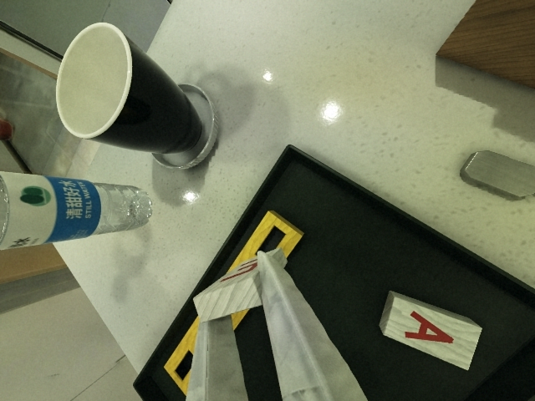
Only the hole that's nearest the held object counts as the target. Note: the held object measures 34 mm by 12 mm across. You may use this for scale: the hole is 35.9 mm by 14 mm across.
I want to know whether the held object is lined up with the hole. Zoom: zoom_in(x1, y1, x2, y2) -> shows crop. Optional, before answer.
zoom_in(200, 200, 340, 340)
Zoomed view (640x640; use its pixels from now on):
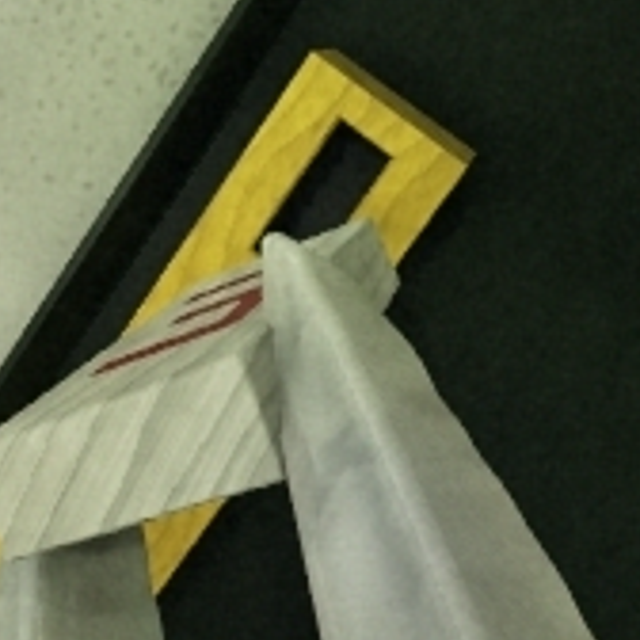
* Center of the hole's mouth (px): (318, 205)
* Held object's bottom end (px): (295, 283)
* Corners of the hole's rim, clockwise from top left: (339, 116), (394, 158), (298, 293), (247, 249)
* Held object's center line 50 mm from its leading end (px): (144, 435)
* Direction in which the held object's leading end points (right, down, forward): [0.30, 0.02, 0.95]
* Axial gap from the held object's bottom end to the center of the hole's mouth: 37.0 mm
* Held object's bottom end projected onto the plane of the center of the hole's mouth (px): (351, 227)
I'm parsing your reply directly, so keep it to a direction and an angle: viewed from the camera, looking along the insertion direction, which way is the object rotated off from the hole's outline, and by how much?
clockwise 31°
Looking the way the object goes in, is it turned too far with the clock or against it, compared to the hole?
With it
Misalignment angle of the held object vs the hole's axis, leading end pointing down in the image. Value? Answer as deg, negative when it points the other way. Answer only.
0
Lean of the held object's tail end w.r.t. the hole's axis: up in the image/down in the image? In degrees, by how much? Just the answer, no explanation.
0°
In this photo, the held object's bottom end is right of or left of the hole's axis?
Right
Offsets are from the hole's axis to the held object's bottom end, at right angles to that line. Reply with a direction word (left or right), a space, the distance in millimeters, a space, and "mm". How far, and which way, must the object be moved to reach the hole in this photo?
left 7.1 mm
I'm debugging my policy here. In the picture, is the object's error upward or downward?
Downward
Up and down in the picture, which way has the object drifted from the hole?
Down
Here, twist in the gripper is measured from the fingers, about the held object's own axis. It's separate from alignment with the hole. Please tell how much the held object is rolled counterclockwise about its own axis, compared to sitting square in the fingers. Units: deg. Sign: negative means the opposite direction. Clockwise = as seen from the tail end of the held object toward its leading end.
-14
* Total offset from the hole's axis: 8.3 mm
